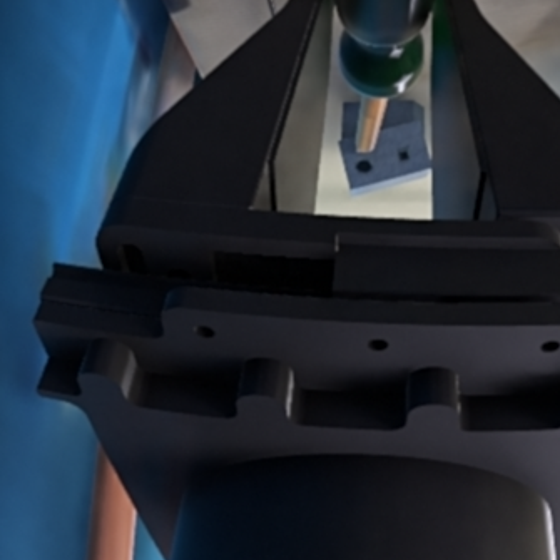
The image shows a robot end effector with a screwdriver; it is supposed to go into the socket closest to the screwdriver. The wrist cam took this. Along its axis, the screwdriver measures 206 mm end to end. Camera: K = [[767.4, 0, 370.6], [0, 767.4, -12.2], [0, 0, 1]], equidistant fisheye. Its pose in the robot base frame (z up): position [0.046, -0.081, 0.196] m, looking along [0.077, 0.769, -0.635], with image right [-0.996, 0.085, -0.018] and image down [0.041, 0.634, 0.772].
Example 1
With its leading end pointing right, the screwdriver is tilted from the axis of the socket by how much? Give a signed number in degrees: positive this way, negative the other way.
-1
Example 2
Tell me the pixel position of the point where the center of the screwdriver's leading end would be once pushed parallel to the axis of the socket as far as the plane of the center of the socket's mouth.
x=364, y=150
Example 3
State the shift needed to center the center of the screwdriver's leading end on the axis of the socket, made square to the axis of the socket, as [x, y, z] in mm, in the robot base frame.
[0.2, 1.9, 5.2]
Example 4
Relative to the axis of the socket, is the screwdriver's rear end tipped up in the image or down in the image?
Up
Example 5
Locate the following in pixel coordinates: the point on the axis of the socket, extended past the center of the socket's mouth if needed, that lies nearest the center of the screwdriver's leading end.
x=363, y=163
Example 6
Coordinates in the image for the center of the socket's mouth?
x=363, y=164
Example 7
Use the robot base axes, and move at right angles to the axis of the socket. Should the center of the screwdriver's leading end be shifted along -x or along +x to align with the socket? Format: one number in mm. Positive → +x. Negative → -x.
+0.2
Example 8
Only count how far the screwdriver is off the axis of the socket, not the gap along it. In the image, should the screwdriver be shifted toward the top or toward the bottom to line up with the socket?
Toward the bottom
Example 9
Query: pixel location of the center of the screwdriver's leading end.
x=364, y=150
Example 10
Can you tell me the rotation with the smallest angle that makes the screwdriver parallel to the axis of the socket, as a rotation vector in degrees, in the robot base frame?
[-4, 1, 0]
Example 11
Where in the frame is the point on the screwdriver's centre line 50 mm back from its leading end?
x=365, y=120
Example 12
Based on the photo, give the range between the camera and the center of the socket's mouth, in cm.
31.2 cm
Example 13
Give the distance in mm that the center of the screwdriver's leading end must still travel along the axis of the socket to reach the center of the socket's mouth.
Can't tell exactly when looking along the axis: about 0 to 22 mm. A side view would settle it.
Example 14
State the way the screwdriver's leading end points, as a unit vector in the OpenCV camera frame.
[-0.02, 0.41, 0.91]
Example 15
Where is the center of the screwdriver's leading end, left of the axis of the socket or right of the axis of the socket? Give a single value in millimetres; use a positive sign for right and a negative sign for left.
+0.1
